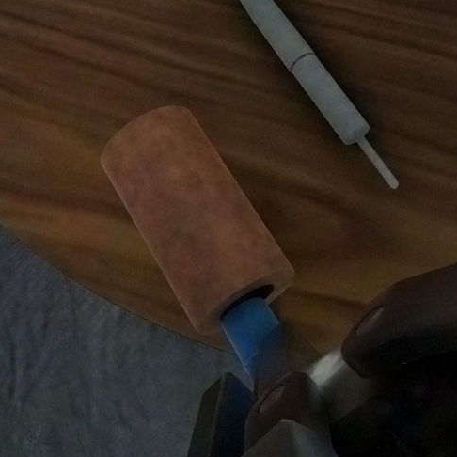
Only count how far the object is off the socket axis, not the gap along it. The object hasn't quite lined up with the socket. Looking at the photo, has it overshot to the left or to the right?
It has overshot to the left.
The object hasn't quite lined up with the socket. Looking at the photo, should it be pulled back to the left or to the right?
It should be pulled back to the right.
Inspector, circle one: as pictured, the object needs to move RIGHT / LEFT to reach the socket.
Right
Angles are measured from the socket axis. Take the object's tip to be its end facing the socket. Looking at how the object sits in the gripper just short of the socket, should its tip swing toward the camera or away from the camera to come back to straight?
Its tip should swing 6° toward the camera.
